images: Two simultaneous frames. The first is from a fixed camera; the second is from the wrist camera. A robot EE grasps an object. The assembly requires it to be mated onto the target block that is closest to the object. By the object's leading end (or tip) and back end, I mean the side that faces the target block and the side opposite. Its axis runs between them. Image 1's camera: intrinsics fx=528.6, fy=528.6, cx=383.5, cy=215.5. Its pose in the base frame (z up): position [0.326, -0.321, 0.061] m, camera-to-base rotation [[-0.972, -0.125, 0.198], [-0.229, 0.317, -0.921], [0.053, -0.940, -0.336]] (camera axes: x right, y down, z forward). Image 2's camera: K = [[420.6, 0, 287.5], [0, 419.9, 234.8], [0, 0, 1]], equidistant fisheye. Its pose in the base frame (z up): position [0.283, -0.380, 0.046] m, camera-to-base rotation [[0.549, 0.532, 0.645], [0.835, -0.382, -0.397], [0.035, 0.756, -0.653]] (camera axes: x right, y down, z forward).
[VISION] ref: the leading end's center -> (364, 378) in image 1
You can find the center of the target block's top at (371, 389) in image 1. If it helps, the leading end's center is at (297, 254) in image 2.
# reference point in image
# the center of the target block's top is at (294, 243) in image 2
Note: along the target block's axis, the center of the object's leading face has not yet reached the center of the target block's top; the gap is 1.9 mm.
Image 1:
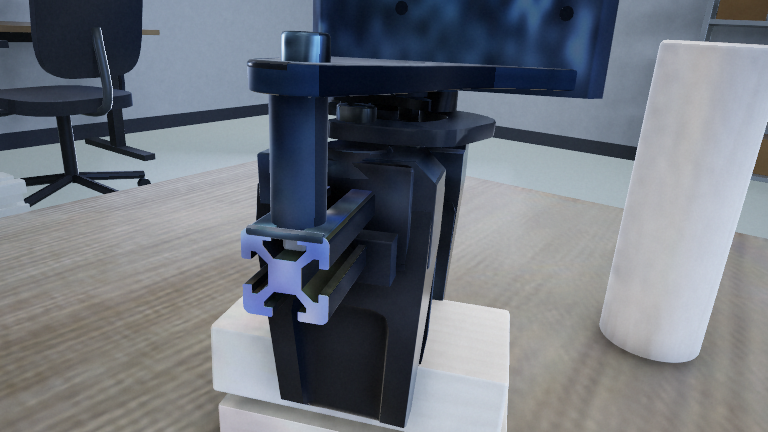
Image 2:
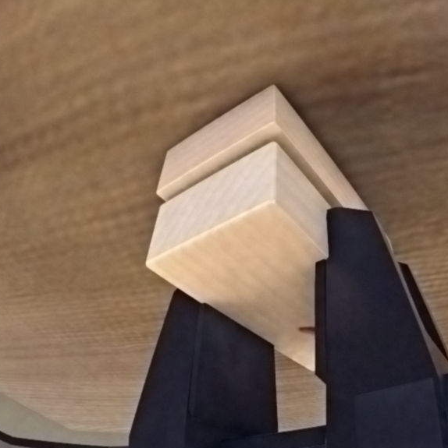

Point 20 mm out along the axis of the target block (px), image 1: (375, 310)
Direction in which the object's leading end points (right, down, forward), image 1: [-0.07, 0.95, 0.32]
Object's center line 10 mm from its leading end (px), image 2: (298, 291)
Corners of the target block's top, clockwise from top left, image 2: (154, 194), (275, 121), (402, 279), (306, 315)
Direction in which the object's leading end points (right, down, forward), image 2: [-0.01, -0.76, 0.65]
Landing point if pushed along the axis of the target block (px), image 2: (296, 248)
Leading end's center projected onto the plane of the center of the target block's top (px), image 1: (364, 385)

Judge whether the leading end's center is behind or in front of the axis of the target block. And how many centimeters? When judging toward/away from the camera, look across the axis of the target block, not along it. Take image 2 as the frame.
0.19 cm behind

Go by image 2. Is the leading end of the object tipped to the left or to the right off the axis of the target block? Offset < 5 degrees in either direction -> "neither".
neither

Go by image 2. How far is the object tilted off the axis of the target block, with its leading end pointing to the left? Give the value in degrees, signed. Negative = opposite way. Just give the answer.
-1

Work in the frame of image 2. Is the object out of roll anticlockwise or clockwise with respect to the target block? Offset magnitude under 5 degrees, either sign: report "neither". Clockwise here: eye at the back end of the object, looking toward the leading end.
neither

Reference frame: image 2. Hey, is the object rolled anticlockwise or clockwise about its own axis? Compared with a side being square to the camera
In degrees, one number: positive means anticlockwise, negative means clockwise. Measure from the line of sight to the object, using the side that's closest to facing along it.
+32

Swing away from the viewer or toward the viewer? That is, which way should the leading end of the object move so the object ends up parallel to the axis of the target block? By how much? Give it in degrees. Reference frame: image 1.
1 degree away

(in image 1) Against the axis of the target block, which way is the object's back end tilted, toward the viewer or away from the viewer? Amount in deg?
1 degree away

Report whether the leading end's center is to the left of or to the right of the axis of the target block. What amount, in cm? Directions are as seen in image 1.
0.16 cm left

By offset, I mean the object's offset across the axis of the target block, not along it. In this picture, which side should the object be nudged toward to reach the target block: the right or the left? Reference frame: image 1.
It should be nudged toward the right.
